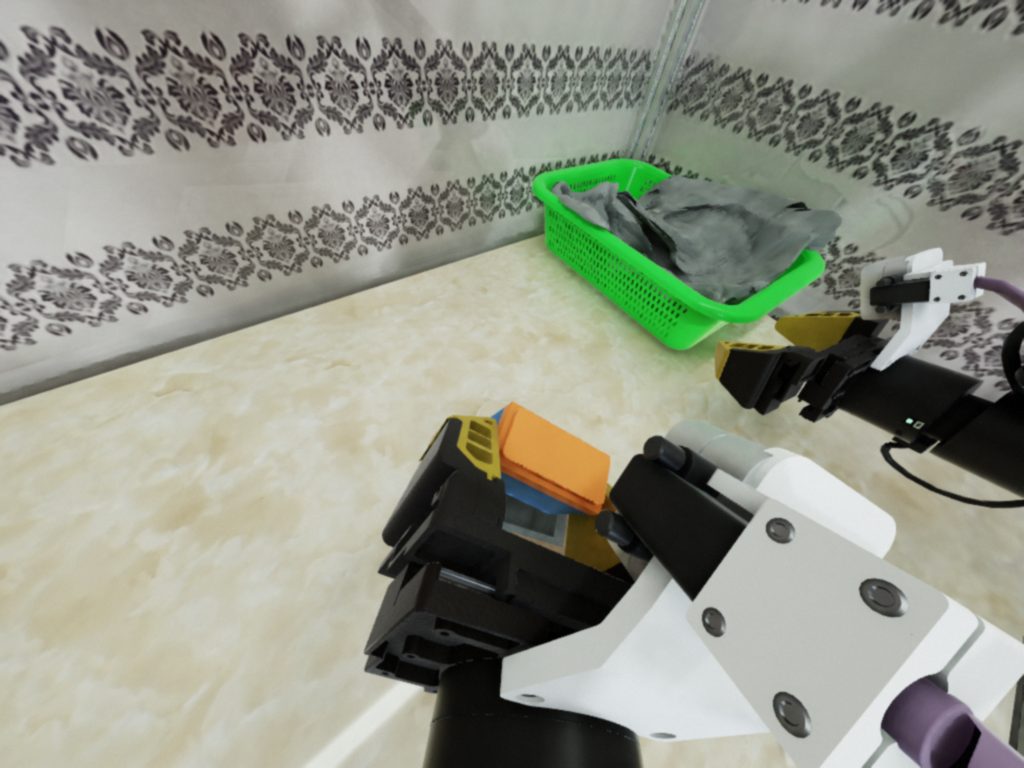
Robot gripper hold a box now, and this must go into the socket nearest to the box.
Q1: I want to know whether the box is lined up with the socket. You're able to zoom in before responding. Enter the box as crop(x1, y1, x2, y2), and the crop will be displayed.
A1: crop(370, 330, 630, 590)
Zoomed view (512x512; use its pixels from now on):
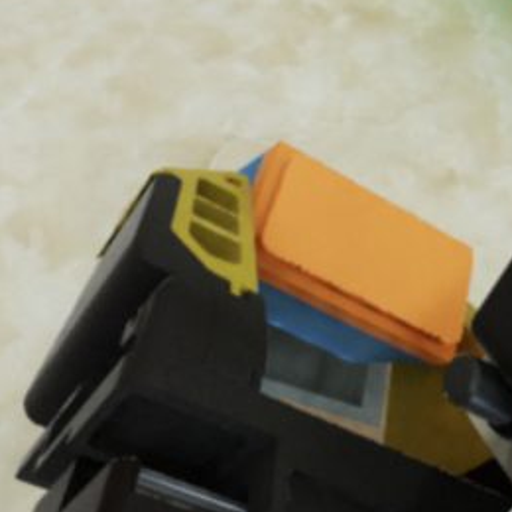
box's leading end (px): [284, 273]
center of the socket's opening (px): [281, 317]
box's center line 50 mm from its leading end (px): [371, 250]
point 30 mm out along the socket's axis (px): [330, 312]
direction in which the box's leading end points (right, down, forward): [-0.43, 0.36, 0.83]
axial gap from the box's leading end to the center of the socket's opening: 1.4 mm
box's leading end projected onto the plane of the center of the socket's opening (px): [282, 274]

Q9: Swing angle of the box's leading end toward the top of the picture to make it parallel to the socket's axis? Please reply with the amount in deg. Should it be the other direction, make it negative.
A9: 1

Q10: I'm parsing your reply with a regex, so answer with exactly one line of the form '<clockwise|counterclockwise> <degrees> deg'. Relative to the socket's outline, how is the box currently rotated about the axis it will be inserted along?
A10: clockwise 6 deg

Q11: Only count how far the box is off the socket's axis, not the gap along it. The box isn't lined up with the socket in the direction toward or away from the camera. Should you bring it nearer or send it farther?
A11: Nearer

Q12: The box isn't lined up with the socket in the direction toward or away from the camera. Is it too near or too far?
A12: Too far

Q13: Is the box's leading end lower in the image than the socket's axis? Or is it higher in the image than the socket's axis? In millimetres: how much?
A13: higher, 12.8 mm

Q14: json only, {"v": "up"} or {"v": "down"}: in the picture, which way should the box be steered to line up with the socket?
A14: {"v": "down"}
